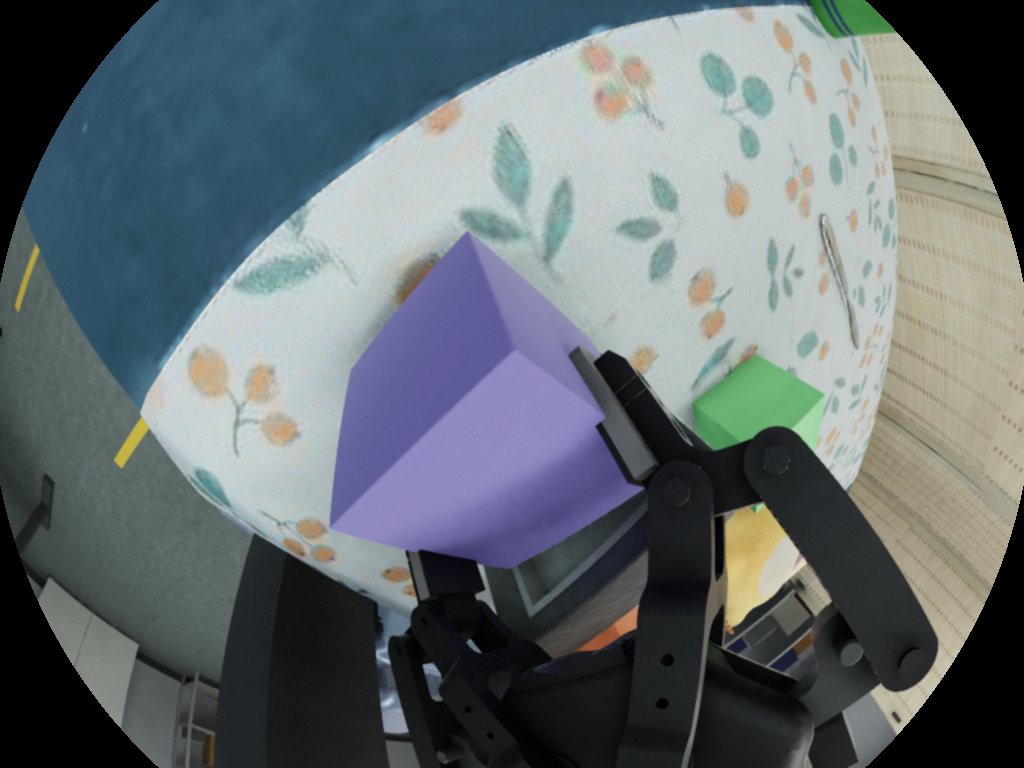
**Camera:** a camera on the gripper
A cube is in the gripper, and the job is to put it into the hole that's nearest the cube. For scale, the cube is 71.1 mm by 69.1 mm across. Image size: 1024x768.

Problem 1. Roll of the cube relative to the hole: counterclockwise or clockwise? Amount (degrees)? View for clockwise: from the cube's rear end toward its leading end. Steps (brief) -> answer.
Across its leading end, its midline runs from (492, 495) to (626, 393)
Matched to the hole, that would run from (497, 509) to (616, 381)
So it's rolled about 12° clockwise
Answer: clockwise, 12°
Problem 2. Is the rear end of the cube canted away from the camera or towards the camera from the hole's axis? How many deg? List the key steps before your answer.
If it were straight, the cube would be seen about 52° from end-on
It's seen about 43° from end-on
Its rear end leans 52 - 43 = 9° towards the camera, so its leading end points away from the camera
Answer: towards, 9°
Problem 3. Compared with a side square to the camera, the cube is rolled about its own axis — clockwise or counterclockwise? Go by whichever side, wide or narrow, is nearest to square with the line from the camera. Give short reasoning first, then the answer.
Across its leading end, its midline runs from (492, 495) to (626, 393)
Square to the camera, that would run from (511, 528) to (595, 370)
So it's rolled about 33° clockwise
Answer: clockwise
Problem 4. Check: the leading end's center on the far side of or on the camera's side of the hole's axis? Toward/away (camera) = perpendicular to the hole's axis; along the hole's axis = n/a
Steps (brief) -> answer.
Leading end at (554, 450), hole at (559, 485)
Gap along the axis ≈ 10.6 mm
Pushed straight in, it lands at (573, 458)
Its miss has a component of 2.4 px towards the camera
Scale that way ≈ 1.61 px/mm
Offset = 2.4 / 1.61 = 1.5 mm
Answer: camera's side
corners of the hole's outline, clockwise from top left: (578, 378), (668, 474), (532, 606), (491, 489)
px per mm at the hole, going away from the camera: 1.6
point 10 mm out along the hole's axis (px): (541, 478)
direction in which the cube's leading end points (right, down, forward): [0.68, 0.44, 0.59]
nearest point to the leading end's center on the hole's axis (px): (539, 478)
